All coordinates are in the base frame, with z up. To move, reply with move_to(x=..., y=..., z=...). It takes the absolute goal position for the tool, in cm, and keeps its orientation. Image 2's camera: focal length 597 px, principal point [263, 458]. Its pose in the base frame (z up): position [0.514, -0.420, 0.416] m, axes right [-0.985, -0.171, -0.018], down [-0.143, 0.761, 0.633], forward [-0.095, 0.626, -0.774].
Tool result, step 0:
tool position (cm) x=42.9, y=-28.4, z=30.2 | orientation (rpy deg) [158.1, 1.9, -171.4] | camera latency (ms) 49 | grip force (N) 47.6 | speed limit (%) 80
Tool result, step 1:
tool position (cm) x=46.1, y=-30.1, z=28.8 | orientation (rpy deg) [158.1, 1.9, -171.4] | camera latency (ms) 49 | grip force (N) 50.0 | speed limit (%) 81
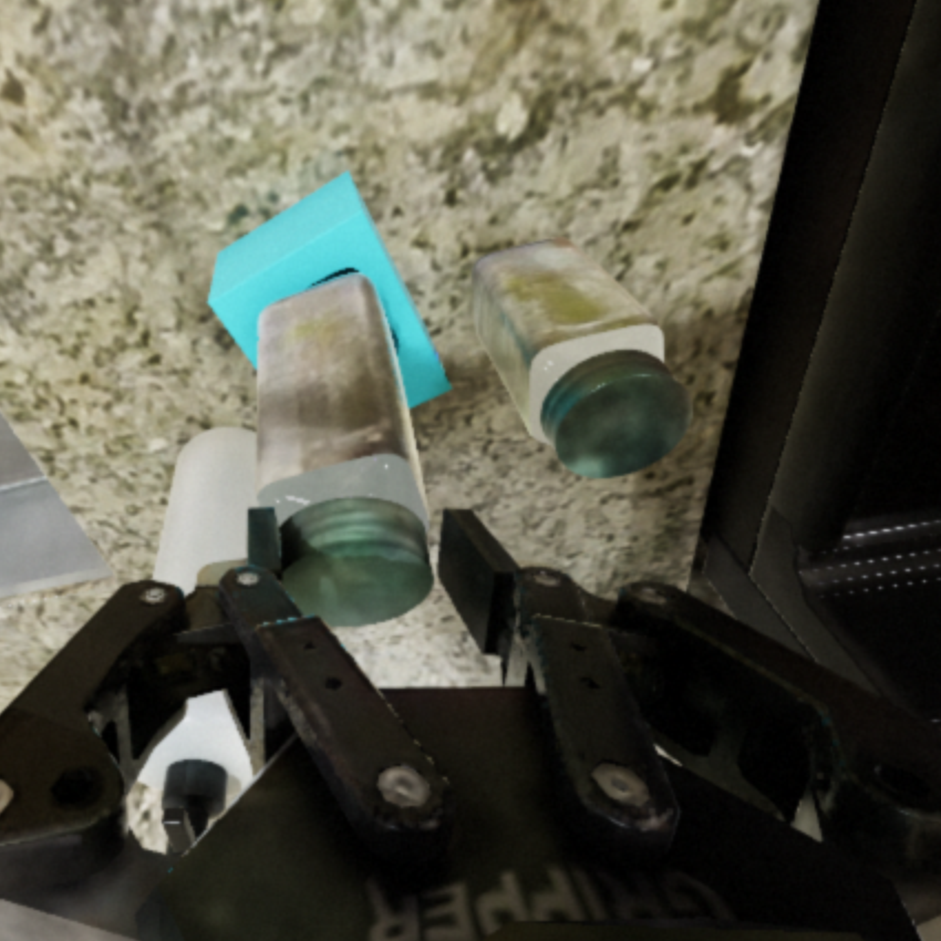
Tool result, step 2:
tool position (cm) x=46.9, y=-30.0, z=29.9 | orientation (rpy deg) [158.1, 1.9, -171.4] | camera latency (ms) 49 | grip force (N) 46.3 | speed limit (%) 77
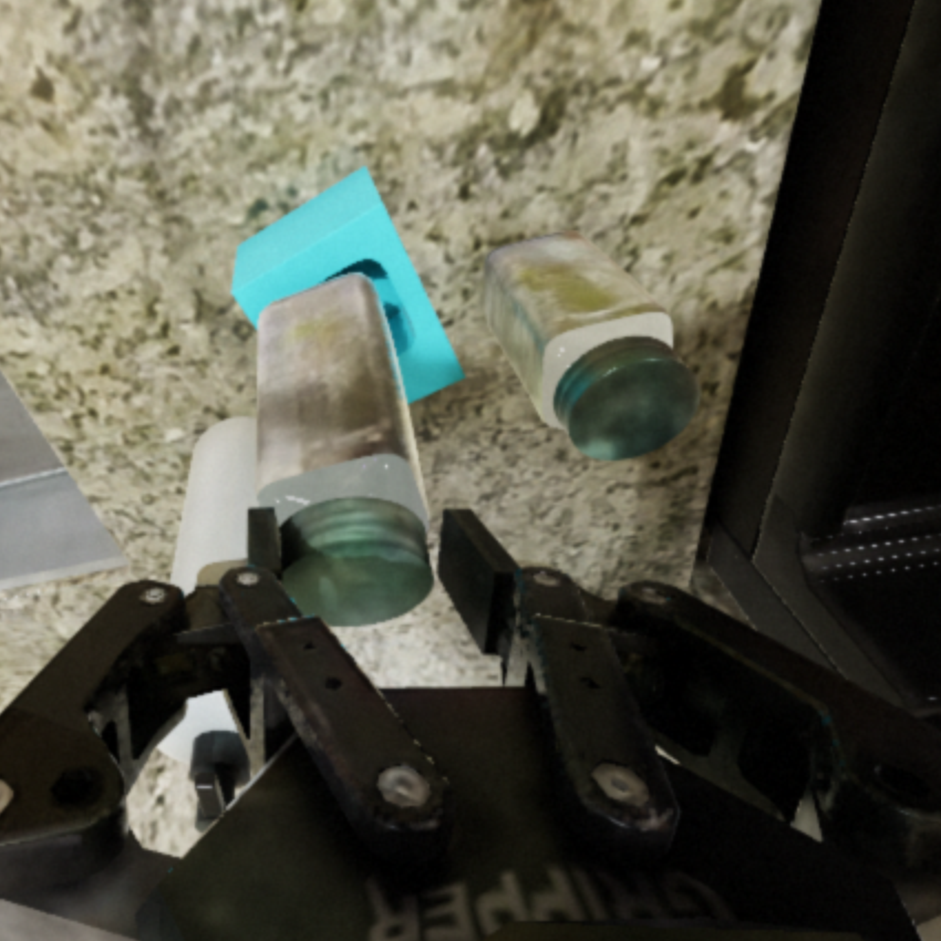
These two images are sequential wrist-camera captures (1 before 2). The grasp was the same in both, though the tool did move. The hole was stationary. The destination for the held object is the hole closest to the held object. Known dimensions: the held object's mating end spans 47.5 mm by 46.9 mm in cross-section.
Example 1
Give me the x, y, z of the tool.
x=46.9, y=-30.0, z=29.9
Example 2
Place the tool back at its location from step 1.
move_to(x=46.1, y=-30.1, z=28.8)
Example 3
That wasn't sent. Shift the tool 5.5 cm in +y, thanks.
move_to(x=46.9, y=-24.5, z=29.9)
